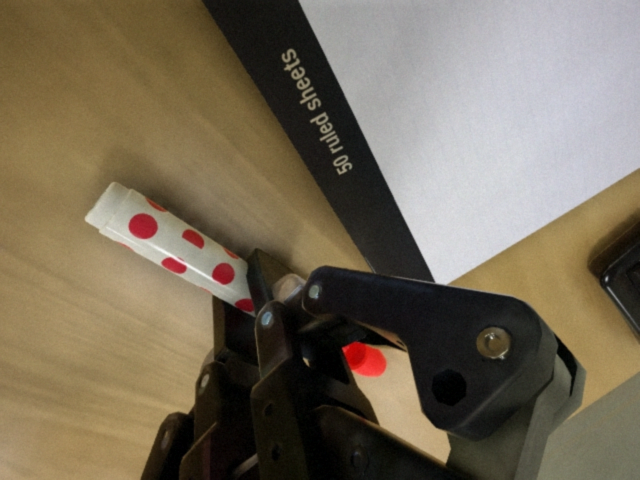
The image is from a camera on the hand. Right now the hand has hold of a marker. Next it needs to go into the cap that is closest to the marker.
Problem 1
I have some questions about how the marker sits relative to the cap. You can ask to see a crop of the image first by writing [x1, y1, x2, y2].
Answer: [300, 320, 400, 420]
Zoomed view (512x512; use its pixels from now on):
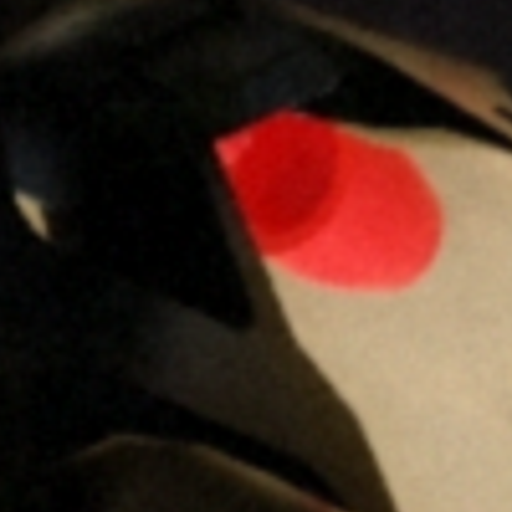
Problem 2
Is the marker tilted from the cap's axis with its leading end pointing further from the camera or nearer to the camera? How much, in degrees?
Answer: further, 1 degree
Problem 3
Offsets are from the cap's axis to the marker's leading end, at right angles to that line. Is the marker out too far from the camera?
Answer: No
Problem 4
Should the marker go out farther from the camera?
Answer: Yes
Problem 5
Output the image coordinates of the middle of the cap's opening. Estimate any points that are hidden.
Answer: [285, 167]
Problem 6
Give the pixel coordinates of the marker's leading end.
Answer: [232, 135]
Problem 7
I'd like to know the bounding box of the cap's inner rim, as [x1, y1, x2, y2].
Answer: [234, 104, 338, 234]
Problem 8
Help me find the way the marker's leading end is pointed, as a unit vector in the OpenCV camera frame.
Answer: [0.67, 0.53, 0.51]
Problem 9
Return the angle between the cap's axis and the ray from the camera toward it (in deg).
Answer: 45 degrees
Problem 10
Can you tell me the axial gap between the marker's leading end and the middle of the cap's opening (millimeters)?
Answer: 12 mm
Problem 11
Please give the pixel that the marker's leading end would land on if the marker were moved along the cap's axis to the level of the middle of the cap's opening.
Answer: [309, 180]
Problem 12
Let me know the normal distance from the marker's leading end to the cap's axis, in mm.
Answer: 4 mm
